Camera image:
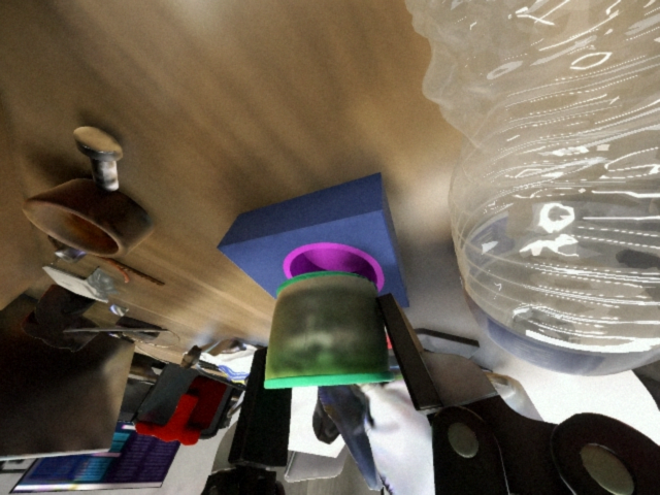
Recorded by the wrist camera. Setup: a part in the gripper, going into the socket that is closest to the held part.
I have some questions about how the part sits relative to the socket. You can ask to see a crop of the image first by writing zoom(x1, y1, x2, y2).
zoom(210, 110, 470, 370)
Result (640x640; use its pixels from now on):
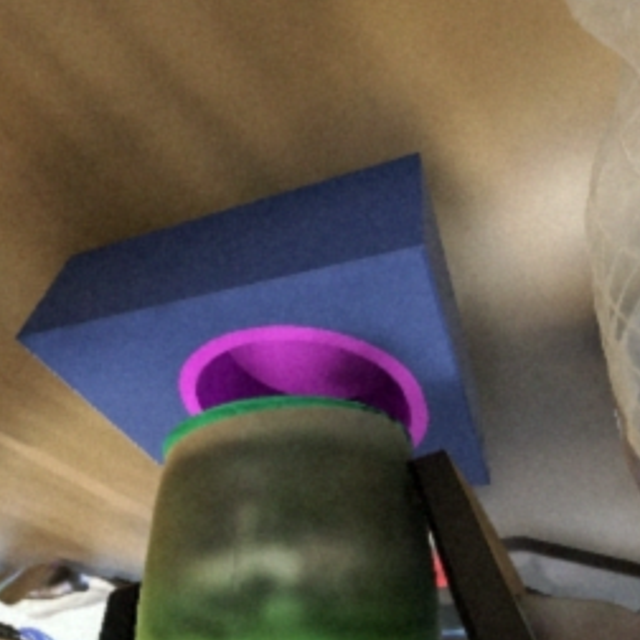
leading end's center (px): [290, 455]
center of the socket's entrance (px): [303, 414]
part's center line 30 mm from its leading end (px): [296, 630]
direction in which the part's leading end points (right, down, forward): [-0.04, -0.81, 0.59]
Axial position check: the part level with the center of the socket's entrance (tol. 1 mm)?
no
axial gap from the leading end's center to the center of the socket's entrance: 16 mm
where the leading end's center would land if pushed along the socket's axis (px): [300, 390]
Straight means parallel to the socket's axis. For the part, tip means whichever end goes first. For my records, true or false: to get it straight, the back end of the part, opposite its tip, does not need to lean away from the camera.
True
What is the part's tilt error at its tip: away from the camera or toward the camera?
The tip is off by 5° toward the camera.
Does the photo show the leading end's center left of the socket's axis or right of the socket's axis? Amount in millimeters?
left, 1 mm
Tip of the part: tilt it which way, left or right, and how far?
10° to the right
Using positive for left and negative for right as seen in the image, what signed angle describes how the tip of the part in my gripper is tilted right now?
10°
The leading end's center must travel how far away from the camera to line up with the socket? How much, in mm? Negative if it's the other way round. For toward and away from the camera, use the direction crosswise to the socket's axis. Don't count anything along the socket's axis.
9
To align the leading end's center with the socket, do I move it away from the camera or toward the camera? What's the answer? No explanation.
away
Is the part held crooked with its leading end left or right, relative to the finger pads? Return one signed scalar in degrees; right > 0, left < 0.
11
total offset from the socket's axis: 9 mm
